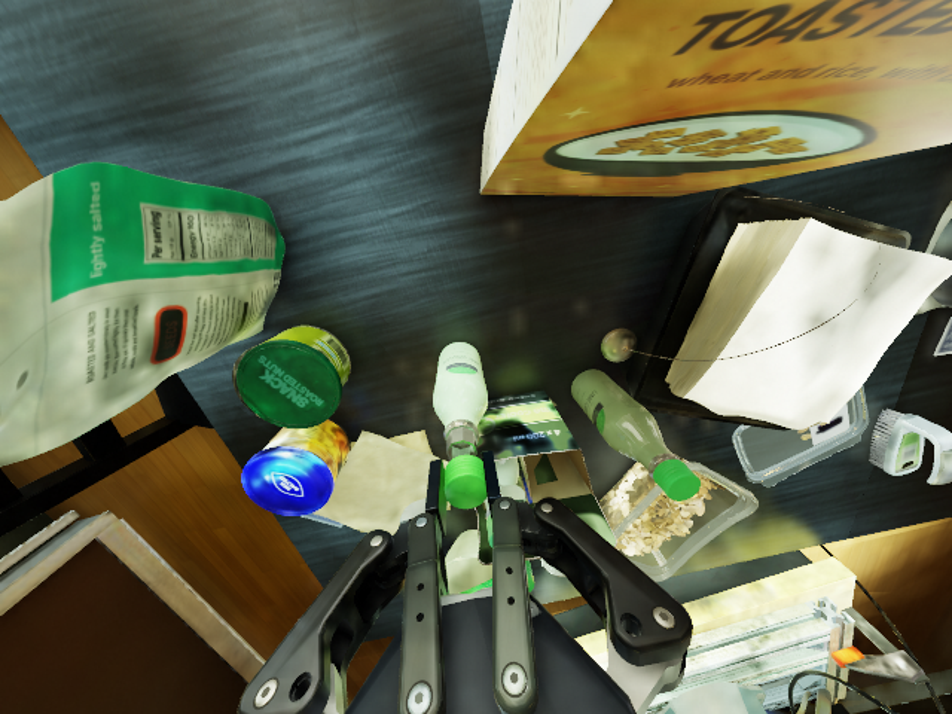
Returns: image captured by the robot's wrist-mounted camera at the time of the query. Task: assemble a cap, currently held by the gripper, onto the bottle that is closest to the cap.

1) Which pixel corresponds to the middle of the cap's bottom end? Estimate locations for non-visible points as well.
[465, 470]
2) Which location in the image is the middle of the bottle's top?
[461, 452]
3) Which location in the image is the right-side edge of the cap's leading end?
[486, 469]
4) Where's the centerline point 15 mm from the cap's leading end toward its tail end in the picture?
[466, 488]
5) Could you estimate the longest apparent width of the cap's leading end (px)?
41 px
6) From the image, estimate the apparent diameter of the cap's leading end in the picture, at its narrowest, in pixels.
33 px
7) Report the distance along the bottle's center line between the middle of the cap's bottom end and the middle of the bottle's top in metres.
0.013 m
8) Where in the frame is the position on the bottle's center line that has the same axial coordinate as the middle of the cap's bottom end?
[462, 467]
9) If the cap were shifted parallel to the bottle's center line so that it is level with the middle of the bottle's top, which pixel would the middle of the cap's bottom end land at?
[465, 455]
